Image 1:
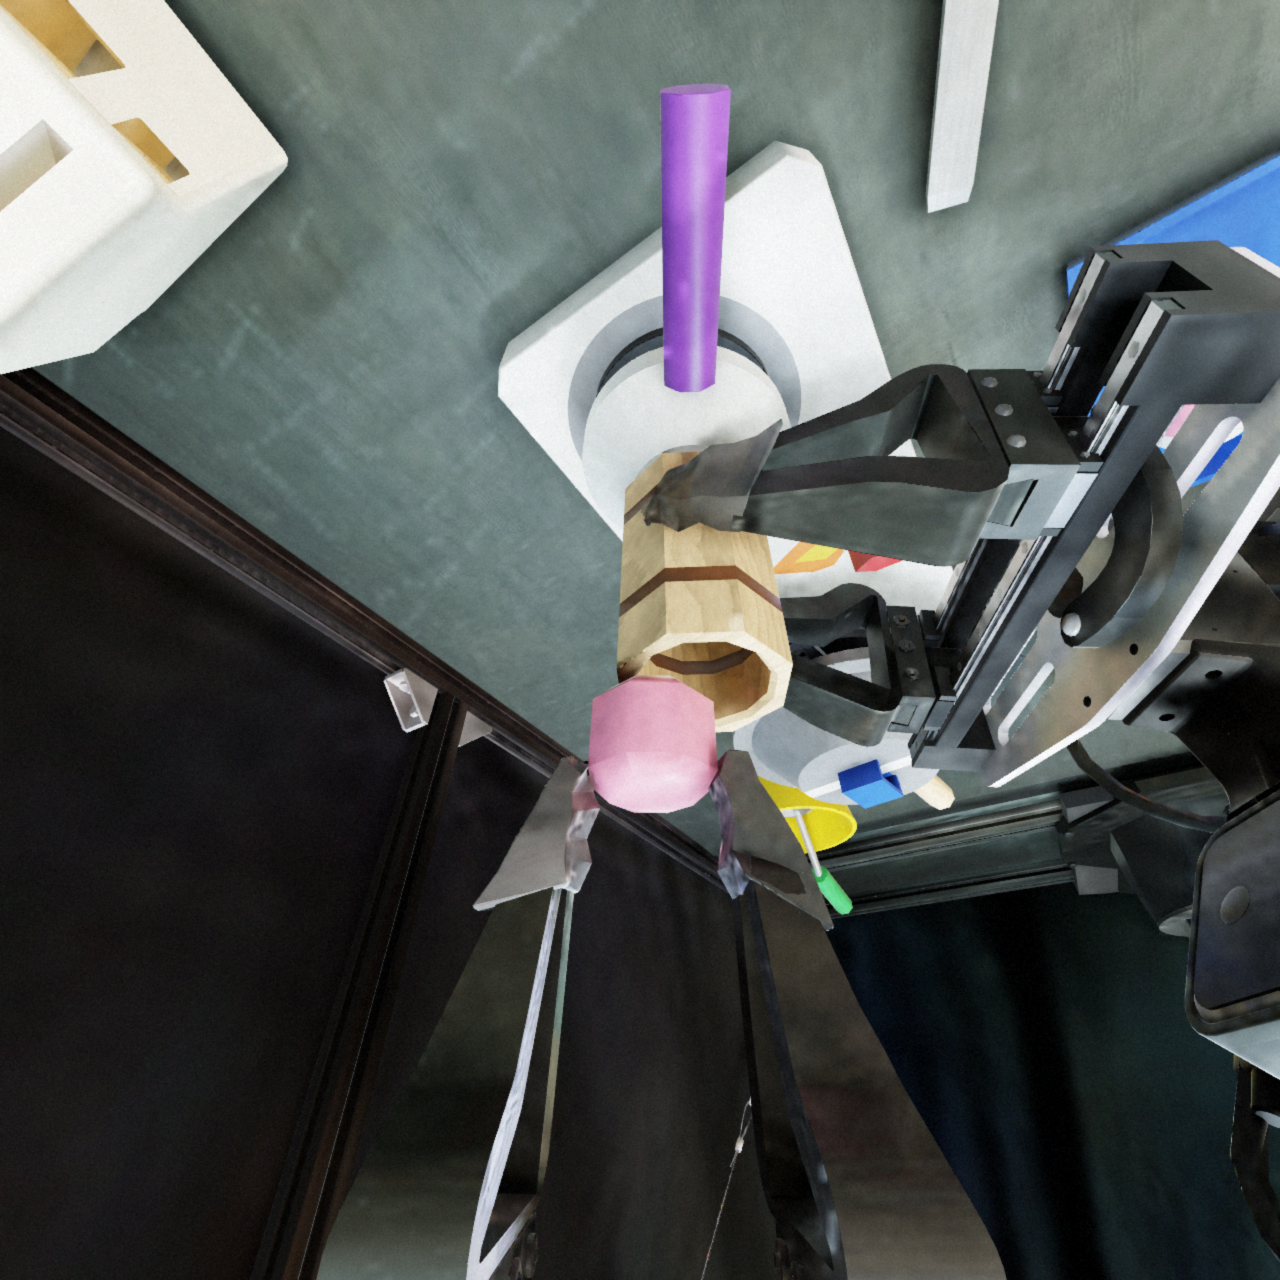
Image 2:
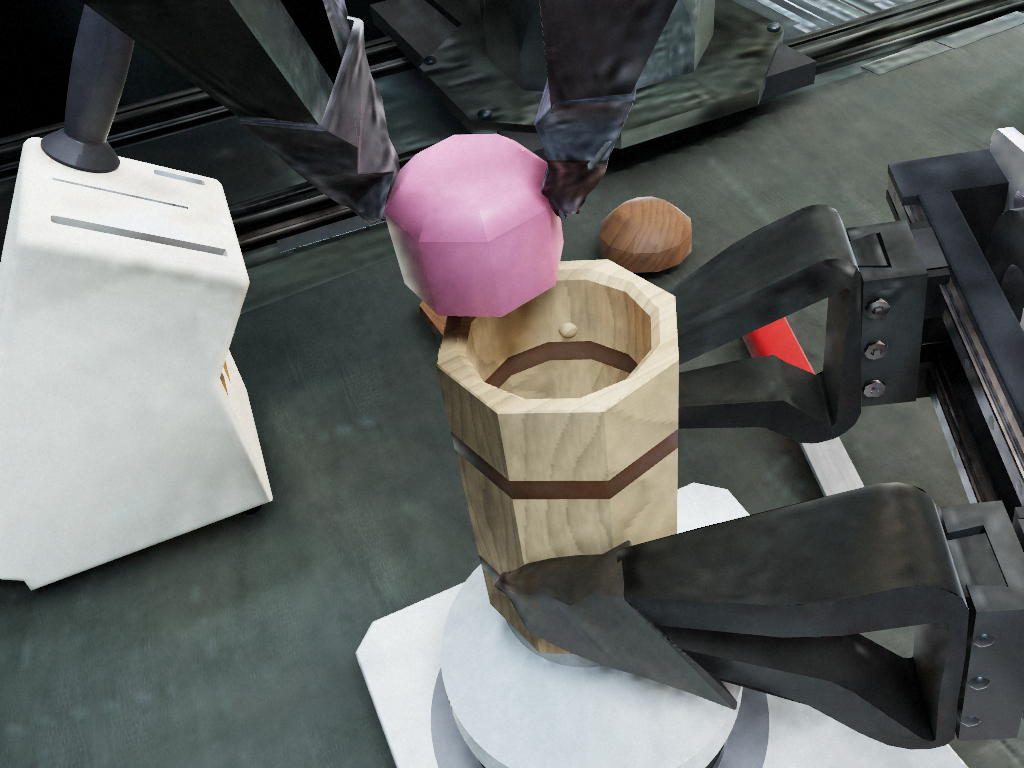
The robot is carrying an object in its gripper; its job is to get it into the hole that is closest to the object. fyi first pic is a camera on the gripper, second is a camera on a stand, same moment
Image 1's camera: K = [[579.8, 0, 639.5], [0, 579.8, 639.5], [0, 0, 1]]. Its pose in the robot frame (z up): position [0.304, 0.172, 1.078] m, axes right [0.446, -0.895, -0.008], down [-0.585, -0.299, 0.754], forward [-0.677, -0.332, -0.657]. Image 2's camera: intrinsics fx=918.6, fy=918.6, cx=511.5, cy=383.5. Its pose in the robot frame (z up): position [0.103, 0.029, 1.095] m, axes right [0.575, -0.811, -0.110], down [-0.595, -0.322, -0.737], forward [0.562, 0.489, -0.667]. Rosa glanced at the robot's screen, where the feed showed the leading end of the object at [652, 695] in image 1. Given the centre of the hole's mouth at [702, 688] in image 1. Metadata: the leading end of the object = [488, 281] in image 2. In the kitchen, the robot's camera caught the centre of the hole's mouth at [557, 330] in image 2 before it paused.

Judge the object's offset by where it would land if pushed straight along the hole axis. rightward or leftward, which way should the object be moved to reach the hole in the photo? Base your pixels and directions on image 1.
rightward

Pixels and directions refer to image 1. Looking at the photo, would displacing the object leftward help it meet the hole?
No

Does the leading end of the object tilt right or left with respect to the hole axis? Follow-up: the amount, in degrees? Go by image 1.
Right, 1°

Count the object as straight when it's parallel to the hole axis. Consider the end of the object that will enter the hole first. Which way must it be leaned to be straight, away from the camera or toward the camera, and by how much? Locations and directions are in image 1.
Away from the camera, 6°

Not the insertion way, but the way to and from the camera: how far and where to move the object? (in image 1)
6.9 mm farther from the camera

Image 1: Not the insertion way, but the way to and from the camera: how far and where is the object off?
6.9 mm too close to the camera

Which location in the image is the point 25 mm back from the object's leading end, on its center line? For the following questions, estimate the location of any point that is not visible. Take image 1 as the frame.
[651, 798]

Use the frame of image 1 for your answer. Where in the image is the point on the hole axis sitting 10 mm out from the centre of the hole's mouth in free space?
[705, 722]

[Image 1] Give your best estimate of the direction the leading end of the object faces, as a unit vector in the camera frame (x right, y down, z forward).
[0.02, -0.82, 0.58]

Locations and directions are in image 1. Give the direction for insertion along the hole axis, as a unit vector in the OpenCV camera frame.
[0.01, -0.75, 0.66]

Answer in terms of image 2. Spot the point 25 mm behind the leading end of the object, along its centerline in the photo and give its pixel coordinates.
[464, 166]

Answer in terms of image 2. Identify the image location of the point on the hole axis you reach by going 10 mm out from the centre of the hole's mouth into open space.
[552, 285]

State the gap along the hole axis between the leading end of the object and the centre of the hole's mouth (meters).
0.0063 m

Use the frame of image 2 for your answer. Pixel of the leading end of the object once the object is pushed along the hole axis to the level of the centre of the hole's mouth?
[492, 309]

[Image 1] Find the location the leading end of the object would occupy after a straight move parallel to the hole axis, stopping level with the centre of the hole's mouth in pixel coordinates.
[652, 673]

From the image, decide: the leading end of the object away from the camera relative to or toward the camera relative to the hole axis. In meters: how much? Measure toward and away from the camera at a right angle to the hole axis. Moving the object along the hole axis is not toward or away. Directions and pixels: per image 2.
Away, 0.0086 m
